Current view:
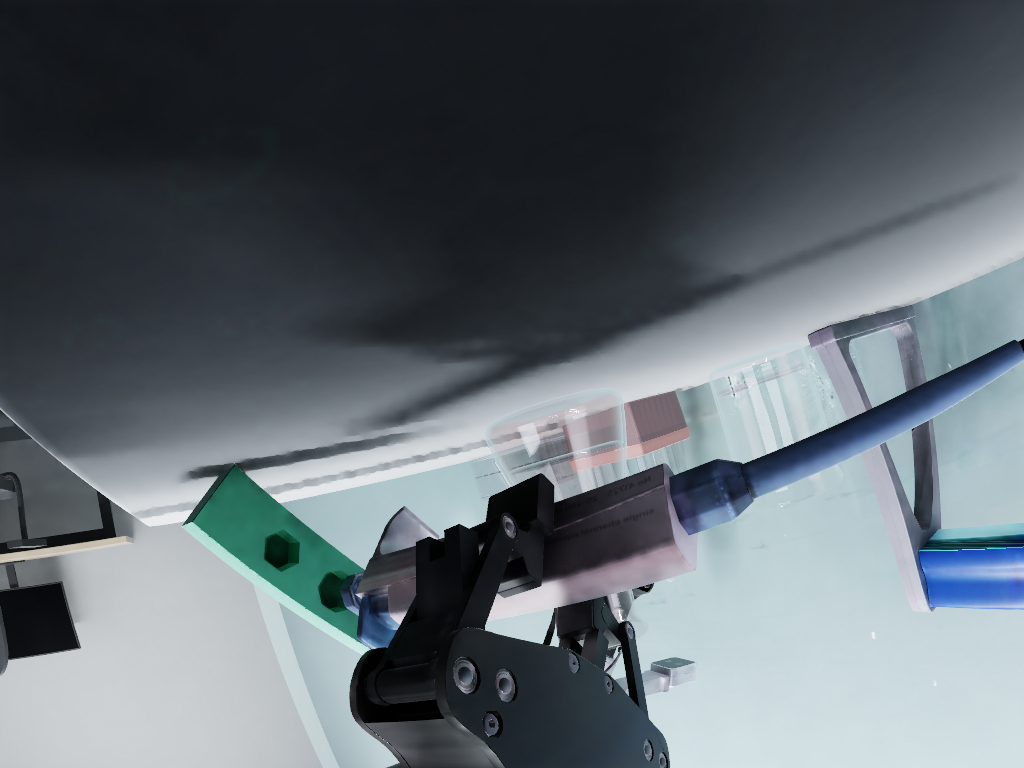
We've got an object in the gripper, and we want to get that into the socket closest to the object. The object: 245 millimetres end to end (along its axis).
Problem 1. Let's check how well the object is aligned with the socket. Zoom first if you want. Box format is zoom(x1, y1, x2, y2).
zoom(290, 520, 440, 670)
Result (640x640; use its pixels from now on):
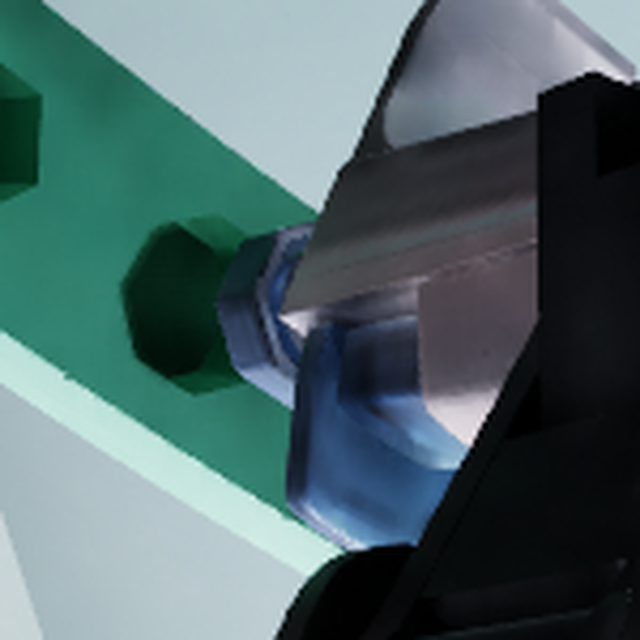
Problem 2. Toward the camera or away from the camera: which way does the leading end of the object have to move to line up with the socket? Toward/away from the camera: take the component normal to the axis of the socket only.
Away
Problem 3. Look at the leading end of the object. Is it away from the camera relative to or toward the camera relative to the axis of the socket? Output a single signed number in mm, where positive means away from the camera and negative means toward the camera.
-1.8
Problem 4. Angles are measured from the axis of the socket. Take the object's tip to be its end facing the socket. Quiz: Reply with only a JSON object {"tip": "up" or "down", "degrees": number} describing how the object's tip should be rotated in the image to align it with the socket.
{"tip": "up", "degrees": 9}
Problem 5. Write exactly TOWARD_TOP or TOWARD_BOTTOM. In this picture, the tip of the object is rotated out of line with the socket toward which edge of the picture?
TOWARD_BOTTOM
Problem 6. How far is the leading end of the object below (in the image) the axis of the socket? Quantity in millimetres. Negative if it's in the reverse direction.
0.4
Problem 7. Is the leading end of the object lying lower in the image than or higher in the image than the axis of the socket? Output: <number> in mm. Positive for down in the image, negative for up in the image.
0.4
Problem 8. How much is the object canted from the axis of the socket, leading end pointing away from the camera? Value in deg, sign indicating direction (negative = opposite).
-8
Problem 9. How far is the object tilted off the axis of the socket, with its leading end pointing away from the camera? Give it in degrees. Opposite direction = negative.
-8
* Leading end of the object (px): [289, 317]
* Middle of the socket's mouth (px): [204, 304]
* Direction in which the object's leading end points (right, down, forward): [-0.79, 0.40, 0.46]
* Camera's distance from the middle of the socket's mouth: 23.2 cm
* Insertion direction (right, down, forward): [-0.71, 0.30, 0.64]
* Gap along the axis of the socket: 23.5 mm
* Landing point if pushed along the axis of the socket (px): [189, 307]
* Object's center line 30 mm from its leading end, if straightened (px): [451, 330]
